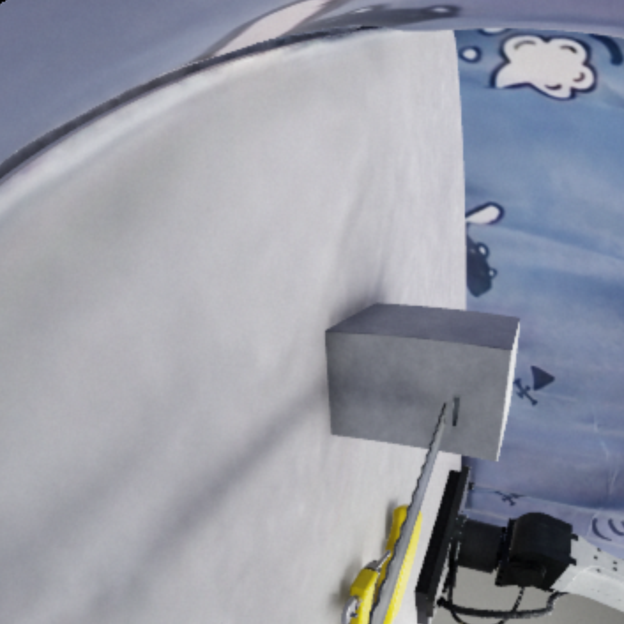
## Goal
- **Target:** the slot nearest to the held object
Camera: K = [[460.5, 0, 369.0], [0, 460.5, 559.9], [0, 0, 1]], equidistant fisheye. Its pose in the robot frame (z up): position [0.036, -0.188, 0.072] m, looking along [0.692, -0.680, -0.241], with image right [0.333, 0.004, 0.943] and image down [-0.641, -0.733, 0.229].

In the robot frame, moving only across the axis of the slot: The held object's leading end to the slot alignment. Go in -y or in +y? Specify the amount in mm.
-y, 0.6 mm
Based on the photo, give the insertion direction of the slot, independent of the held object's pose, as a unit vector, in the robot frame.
[1.00, 0.00, 0.00]
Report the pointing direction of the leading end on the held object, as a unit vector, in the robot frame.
[1.00, 0.01, -0.07]
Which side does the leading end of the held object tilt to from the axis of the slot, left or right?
Left
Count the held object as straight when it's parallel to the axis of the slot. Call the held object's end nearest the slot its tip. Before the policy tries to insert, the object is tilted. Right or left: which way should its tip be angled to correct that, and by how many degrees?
Right, 4.0 degrees
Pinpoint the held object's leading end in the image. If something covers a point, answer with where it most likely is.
[446, 411]
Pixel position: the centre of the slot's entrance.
[455, 411]
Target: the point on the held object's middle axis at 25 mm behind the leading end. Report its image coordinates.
[436, 442]
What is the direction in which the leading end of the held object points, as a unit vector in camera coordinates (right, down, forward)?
[0.27, -0.66, 0.70]
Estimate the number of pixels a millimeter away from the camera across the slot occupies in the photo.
2.5
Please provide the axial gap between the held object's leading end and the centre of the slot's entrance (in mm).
2.1 mm
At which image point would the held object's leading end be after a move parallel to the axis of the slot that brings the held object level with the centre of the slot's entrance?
[447, 408]
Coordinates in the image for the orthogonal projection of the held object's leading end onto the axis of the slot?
[454, 413]
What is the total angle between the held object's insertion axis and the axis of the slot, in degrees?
4.1 degrees
